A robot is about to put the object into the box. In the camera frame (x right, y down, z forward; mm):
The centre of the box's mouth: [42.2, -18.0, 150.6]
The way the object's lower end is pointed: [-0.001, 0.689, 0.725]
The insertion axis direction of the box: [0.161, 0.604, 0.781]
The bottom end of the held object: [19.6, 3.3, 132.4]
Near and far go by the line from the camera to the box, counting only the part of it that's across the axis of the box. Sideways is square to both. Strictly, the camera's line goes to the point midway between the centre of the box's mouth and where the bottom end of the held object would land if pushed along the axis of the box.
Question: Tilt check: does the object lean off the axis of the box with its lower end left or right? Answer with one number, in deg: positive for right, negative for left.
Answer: -8.4
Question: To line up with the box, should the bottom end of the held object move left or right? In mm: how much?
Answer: right, 17.9 mm
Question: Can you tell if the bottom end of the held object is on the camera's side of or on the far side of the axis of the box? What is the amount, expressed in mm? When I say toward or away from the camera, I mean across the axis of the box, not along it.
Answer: camera's side, 30.8 mm
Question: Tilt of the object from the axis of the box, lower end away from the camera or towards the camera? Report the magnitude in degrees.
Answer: towards, 7.1°
